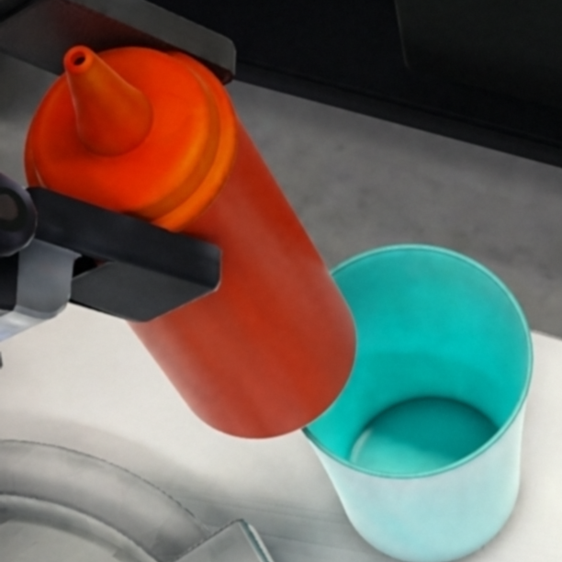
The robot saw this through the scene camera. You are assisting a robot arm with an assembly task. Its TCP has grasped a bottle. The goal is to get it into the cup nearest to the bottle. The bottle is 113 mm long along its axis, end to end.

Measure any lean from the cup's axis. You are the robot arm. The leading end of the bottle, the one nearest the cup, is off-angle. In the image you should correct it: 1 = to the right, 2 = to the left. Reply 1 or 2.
2
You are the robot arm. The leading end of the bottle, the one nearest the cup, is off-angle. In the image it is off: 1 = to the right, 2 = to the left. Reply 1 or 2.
1
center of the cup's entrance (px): (406, 358)
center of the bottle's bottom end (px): (266, 352)
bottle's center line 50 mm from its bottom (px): (194, 241)
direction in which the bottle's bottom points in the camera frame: [0.17, 0.36, 0.92]
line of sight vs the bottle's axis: 27°
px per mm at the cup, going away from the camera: 4.8
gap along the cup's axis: 6.9 mm
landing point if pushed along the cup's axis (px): (270, 366)
